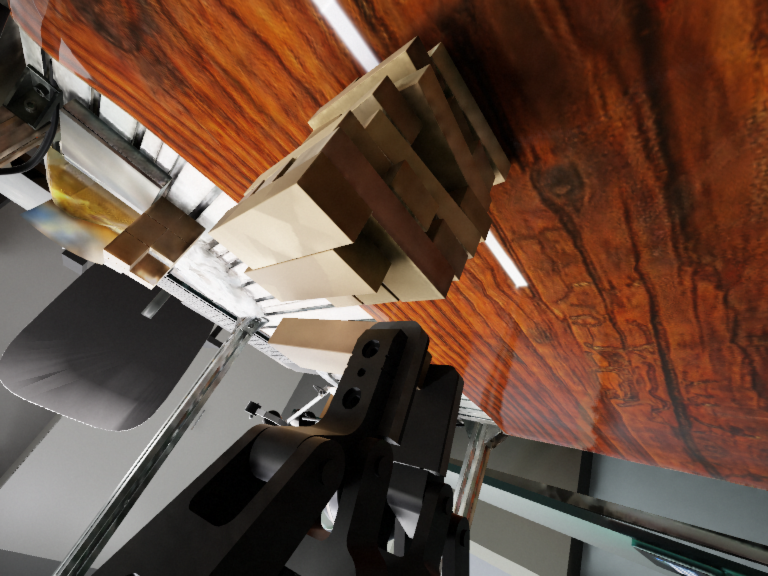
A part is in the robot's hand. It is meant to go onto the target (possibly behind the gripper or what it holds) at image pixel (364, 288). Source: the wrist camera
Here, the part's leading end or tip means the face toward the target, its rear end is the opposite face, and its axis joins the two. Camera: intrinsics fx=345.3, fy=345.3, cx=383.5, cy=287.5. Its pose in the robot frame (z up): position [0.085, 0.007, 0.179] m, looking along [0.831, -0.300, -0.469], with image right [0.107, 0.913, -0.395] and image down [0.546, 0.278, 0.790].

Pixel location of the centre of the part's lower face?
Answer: (350, 334)
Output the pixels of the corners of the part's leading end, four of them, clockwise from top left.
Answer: (282, 317), (404, 322), (433, 356), (314, 342)
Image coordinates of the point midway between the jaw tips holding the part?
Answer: (415, 366)
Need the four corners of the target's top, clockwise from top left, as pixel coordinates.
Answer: (330, 273), (367, 269), (399, 304), (362, 304)
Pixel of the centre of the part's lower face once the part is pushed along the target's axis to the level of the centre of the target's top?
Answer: (370, 294)
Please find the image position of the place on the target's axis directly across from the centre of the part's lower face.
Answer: (343, 328)
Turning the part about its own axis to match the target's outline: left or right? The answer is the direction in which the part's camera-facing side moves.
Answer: left
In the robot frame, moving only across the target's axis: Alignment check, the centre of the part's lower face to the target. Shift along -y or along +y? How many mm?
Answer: 3 mm -y
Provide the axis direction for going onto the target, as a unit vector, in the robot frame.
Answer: [0.00, 0.00, -1.00]
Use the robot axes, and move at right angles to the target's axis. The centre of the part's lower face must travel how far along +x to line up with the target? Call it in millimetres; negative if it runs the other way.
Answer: -4
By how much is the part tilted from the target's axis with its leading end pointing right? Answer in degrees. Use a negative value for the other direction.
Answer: -1
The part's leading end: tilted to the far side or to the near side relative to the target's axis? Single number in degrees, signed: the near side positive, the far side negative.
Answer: -1
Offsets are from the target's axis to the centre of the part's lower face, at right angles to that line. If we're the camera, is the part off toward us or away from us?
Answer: away from us
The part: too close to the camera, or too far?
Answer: Too far
